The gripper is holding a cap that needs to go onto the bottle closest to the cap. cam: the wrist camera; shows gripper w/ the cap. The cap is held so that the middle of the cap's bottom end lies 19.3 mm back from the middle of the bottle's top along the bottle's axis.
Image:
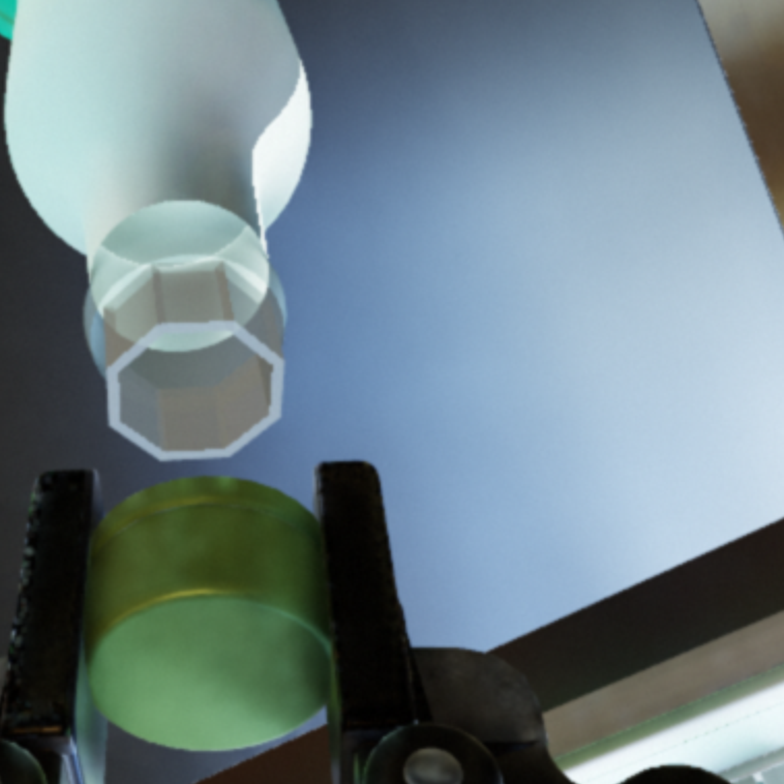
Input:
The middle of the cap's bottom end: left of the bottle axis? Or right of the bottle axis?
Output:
Left

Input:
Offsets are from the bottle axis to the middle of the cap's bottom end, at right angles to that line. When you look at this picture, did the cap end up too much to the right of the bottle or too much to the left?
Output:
left

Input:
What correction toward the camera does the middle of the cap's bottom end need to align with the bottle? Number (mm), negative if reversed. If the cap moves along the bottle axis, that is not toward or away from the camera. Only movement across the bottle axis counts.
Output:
+8.8

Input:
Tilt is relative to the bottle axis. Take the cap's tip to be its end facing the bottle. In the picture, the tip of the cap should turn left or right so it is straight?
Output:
left

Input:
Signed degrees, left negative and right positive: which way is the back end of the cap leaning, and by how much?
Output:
-5°
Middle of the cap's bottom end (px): (209, 564)
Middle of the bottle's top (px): (195, 394)
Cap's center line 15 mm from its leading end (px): (210, 671)
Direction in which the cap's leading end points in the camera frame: [-0.01, -0.68, 0.73]
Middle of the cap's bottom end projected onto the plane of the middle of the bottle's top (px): (194, 450)
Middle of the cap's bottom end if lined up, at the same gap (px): (210, 507)
